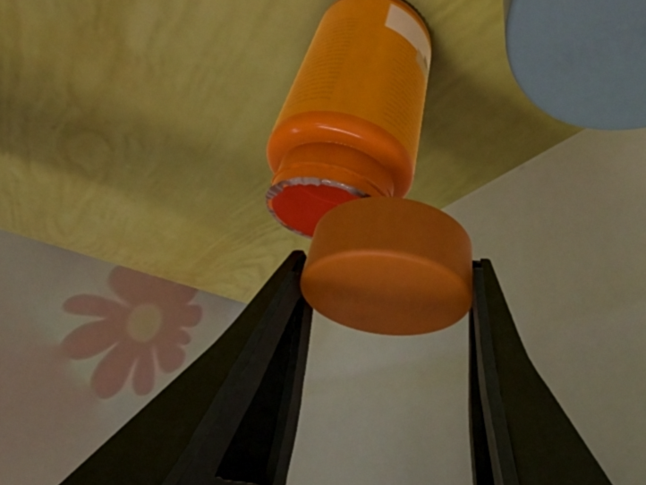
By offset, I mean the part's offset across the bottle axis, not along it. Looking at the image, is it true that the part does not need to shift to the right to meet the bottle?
Yes
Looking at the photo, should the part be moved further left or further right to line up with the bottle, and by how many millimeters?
Further left, 23 mm
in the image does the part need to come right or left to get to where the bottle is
left
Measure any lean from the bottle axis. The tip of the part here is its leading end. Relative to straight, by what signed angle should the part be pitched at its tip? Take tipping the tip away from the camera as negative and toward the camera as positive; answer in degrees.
+7°
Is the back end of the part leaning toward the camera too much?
Yes
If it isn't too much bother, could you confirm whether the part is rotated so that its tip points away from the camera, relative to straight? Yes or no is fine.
Yes
